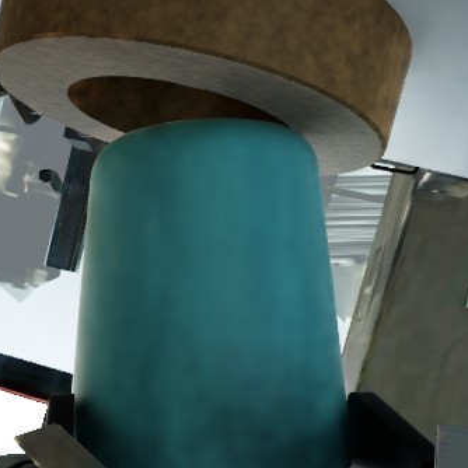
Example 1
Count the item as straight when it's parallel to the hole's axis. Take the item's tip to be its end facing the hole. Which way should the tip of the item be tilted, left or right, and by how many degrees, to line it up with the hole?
Right, 15 degrees
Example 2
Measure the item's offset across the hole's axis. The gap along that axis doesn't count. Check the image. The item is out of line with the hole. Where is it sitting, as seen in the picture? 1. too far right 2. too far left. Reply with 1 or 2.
1
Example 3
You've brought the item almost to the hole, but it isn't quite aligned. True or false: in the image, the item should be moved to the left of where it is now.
True
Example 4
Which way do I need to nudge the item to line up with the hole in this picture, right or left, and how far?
Left, 6.4 mm
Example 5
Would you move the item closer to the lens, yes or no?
No
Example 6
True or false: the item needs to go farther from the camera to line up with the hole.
True
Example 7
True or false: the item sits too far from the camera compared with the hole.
False
